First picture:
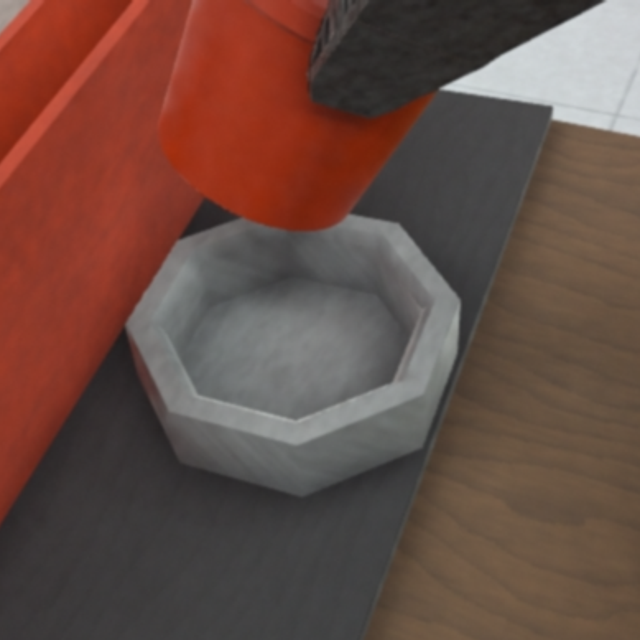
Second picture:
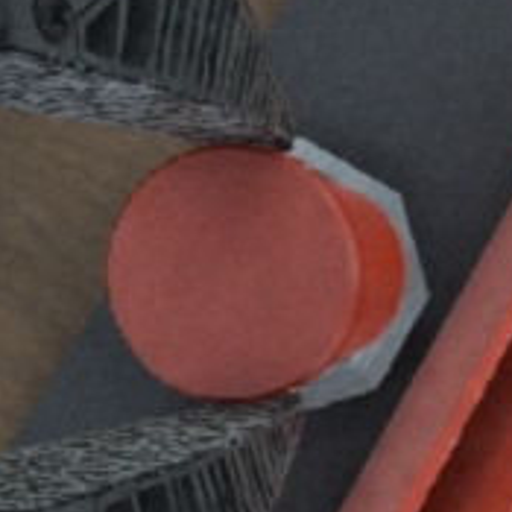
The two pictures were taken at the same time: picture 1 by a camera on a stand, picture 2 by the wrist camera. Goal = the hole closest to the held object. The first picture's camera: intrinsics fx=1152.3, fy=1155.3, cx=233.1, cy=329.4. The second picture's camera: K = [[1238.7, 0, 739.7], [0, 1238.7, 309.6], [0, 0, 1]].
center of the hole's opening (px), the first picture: [290, 311]
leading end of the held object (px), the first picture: [256, 162]
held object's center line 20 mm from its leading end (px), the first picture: [310, 51]
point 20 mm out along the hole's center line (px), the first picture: [282, 225]
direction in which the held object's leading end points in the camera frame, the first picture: [-0.37, 0.70, 0.61]
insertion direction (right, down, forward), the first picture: [0.10, 0.68, 0.73]
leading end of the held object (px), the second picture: [318, 271]
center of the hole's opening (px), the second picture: [285, 278]
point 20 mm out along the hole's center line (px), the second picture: [294, 275]
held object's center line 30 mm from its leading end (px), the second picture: [240, 273]
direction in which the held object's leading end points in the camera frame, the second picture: [0.07, -0.04, 1.00]
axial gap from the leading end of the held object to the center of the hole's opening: 33.7 mm
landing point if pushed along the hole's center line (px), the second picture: [301, 277]
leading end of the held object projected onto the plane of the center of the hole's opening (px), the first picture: [273, 315]

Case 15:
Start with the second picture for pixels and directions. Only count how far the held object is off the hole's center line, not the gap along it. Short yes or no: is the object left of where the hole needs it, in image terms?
No

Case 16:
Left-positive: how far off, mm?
-3.0 mm

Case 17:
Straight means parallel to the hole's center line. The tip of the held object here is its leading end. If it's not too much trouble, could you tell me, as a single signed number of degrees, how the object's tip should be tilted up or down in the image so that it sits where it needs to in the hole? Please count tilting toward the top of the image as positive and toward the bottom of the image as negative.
-3°

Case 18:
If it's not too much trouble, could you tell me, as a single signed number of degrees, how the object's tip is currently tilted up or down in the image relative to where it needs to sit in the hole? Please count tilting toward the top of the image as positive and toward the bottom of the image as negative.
+3°

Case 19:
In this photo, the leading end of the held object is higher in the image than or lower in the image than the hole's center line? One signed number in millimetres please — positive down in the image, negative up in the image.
-0.3

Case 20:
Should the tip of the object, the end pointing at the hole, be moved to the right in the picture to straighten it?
No

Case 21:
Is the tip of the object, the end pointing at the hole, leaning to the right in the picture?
Yes
